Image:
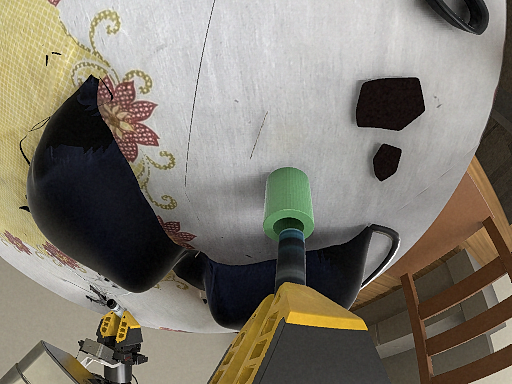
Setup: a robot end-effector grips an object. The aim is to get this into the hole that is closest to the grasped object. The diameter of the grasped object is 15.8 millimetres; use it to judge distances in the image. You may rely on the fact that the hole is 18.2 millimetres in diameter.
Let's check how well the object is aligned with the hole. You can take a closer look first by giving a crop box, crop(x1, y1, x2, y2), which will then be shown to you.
crop(240, 190, 350, 300)
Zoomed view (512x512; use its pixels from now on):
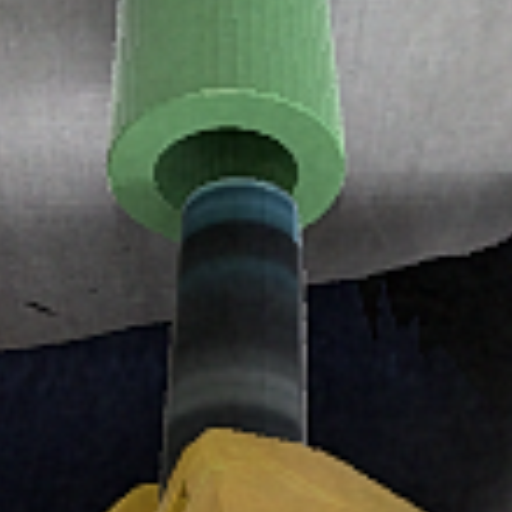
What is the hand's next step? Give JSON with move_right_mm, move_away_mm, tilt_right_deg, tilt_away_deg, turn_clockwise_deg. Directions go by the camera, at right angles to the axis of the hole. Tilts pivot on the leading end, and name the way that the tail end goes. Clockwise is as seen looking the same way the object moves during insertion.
{"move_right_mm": -1.7, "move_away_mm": -5.0, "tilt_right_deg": 1, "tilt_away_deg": -1, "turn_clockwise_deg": 0}
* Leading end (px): [240, 214]
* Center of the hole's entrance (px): [226, 176]
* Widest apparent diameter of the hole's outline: 145 px
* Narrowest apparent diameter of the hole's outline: 93 px
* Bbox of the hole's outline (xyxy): [153, 127, 298, 221]
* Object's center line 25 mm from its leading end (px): [237, 386]
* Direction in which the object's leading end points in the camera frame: [0.10, -0.67, 0.73]
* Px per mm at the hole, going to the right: 8.0
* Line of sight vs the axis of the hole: 49.8 deg
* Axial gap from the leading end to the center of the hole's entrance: 0.0022 m
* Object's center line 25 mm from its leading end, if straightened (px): [242, 385]
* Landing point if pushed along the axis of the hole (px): [240, 201]
